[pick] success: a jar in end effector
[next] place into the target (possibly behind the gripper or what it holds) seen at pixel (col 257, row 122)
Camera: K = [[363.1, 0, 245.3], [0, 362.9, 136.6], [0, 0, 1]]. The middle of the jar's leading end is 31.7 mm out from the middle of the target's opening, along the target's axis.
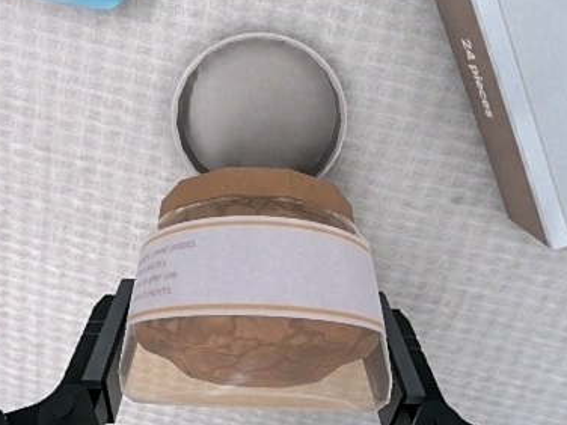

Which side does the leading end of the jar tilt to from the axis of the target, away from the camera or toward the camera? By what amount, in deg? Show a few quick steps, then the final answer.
If it were straight, the jar would be seen about 27° from end-on
It's seen about 66° from end-on
Its back end leans 66 - 27 = 39° away from the camera, so its leading end points toward the camera
Answer: Toward, 39°
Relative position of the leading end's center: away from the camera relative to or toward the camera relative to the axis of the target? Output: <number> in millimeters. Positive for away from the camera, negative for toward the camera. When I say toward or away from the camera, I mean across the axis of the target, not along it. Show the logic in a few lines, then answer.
Leading end at (255, 214), target at (257, 122)
Gap along the axis ≈ 31.7 mm
Pushed straight in, it lands at (257, 184)
Its miss has a component of 61.8 px away from the camera
Scale that way ≈ 1.98 px/mm
Offset = 61.8 / 1.98 = 31.2 mm
Answer: 31.2
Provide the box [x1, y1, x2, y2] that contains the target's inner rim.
[176, 37, 341, 198]
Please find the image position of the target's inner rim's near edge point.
(262, 37)
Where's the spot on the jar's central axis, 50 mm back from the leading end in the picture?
(253, 356)
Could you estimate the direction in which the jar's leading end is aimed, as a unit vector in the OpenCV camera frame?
[0.03, -0.81, 0.59]
